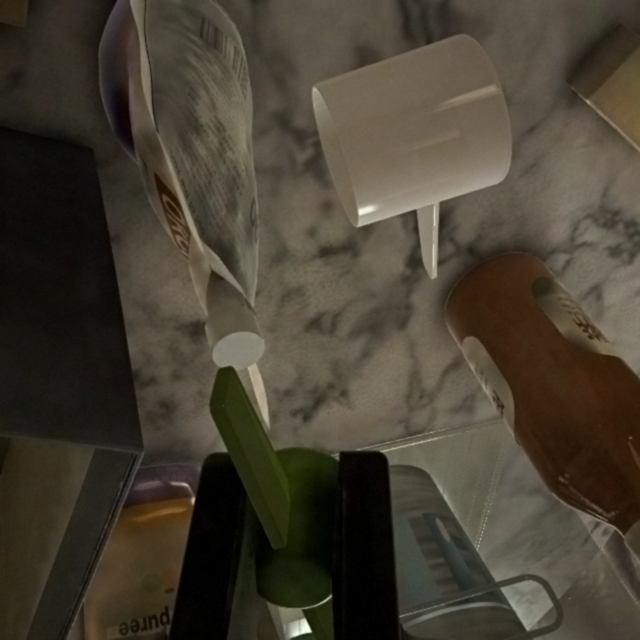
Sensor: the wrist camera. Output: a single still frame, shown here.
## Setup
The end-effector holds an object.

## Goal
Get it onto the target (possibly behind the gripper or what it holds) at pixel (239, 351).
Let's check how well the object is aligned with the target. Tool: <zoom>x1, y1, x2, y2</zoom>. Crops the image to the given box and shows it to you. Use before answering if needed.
<zoom>60, 270, 430, 640</zoom>
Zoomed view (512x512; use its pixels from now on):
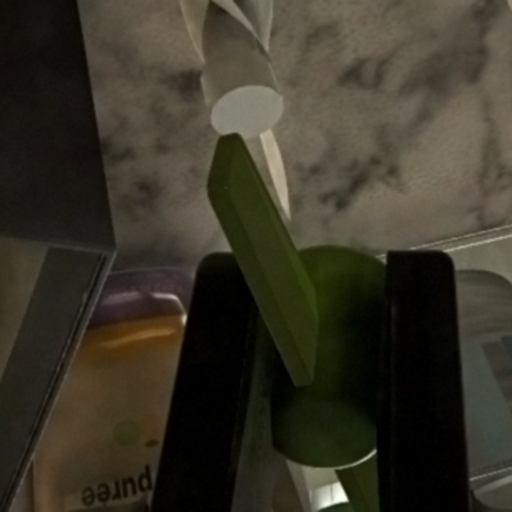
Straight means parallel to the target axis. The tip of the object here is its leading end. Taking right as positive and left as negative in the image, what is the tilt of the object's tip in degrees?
16°
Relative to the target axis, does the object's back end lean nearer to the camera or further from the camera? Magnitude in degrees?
nearer, 13°
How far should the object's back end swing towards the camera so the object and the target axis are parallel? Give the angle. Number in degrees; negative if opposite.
-13
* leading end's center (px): (331,289)
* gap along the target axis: 26.9 mm
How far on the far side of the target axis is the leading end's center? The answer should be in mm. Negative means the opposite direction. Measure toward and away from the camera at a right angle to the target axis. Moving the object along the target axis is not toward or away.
5.2
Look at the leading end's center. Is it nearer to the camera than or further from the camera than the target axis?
further
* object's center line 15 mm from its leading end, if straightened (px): (367,401)
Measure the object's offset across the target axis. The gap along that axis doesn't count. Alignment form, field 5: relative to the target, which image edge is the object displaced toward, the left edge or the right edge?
Right edge
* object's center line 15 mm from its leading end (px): (324,391)
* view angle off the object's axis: 45°
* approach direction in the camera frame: [-0.28, -0.66, 0.70]
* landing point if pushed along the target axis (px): (280,130)
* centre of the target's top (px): (247,112)
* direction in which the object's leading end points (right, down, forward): [0.03, -0.55, 0.84]
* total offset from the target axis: 6.3 mm
